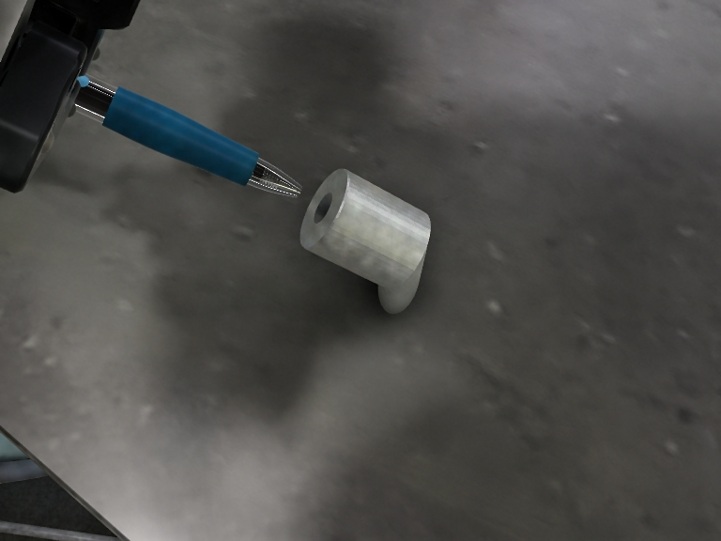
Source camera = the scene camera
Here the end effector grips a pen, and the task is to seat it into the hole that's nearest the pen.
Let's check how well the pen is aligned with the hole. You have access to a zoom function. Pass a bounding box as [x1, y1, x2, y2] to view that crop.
[180, 40, 380, 240]
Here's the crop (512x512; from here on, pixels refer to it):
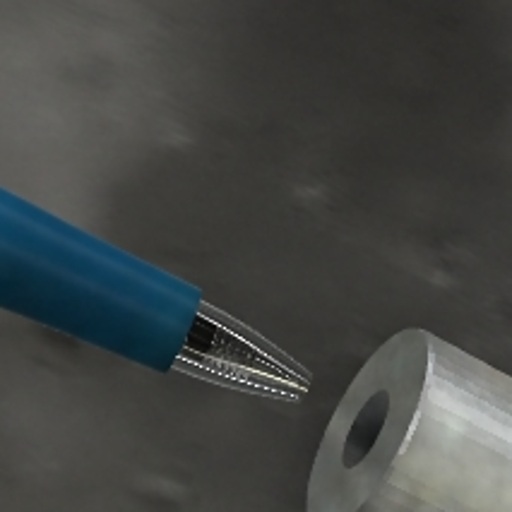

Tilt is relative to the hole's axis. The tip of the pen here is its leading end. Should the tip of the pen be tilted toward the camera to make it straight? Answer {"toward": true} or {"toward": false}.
{"toward": false}

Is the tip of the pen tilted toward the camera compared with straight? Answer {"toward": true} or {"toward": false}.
{"toward": true}

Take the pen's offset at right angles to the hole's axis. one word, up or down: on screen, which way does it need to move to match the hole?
down

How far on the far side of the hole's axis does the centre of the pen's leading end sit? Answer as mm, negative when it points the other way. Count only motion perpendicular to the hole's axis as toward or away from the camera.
-2.3
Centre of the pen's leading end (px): (304, 387)
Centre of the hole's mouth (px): (365, 429)
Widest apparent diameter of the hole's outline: 87 px
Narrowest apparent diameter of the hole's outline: 29 px
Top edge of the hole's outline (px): (385, 390)
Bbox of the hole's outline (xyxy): [342, 389, 389, 468]
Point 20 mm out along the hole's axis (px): (208, 348)
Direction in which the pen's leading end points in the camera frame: [0.88, 0.38, 0.30]
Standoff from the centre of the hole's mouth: 9.1 mm
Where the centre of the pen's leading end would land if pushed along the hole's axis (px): (375, 424)
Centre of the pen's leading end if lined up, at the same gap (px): (295, 392)
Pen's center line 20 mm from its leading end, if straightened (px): (141, 303)
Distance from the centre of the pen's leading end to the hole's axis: 2.5 mm
